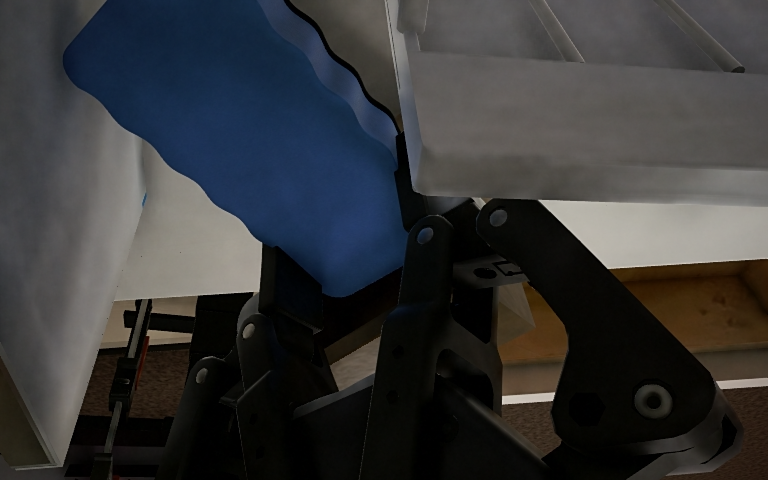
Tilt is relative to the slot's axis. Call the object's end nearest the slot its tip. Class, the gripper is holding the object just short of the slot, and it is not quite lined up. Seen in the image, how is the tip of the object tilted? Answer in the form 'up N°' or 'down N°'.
down 9°

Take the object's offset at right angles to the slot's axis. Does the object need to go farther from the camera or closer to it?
Farther from the camera, by 6.8 mm.

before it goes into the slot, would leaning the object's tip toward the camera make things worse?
yes

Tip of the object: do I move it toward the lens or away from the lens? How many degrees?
Away from the lens, 5°

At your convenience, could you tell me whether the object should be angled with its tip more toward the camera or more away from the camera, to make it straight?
Away

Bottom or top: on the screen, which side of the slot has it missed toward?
top

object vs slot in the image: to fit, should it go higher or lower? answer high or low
low

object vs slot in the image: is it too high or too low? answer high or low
high
